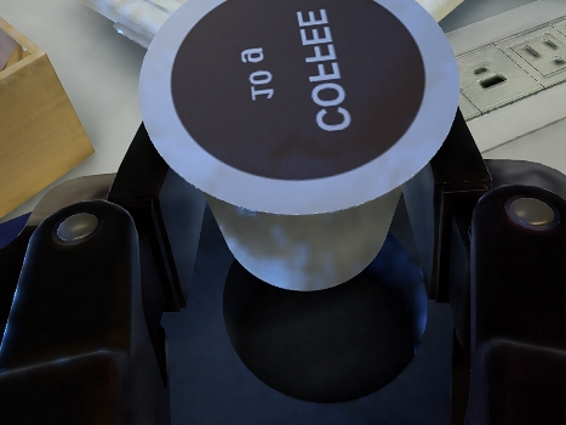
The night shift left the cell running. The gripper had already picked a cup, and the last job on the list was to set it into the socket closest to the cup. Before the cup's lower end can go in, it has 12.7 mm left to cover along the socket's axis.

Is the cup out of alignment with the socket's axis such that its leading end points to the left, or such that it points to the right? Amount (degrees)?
left, 1°
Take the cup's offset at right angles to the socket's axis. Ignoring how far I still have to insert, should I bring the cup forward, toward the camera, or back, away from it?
I should bring it forward.
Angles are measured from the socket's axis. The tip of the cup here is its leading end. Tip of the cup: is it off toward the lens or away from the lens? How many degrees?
Away from the lens, 8°
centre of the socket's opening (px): (323, 294)
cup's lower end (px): (304, 208)
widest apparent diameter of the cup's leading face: 169 px
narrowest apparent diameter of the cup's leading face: 154 px
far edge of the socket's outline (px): (316, 209)
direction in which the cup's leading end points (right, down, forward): [0.06, 0.56, 0.83]
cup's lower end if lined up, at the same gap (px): (321, 265)
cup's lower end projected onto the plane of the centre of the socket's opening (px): (307, 239)
